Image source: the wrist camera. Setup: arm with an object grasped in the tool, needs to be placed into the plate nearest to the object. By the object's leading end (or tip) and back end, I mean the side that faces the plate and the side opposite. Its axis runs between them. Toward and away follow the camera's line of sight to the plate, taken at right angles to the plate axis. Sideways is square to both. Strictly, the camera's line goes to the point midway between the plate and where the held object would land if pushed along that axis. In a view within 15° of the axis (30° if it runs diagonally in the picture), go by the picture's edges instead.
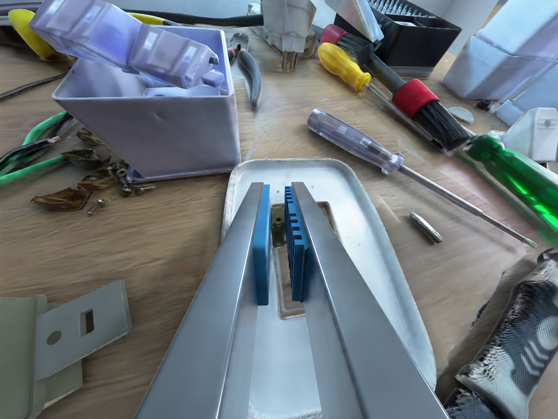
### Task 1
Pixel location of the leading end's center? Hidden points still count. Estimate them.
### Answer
x=277, y=229

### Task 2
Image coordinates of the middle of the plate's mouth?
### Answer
x=311, y=246

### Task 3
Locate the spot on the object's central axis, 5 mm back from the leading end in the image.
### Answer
x=278, y=226

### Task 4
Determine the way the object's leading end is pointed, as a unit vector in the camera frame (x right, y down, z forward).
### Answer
[-0.10, 0.45, 0.89]

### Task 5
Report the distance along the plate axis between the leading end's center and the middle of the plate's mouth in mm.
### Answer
2.2 mm

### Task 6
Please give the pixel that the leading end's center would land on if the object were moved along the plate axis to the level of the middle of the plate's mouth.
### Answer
x=277, y=231

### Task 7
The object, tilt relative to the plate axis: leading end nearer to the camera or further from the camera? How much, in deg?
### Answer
2.0 degrees further

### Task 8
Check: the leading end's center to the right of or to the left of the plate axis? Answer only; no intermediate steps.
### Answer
Left
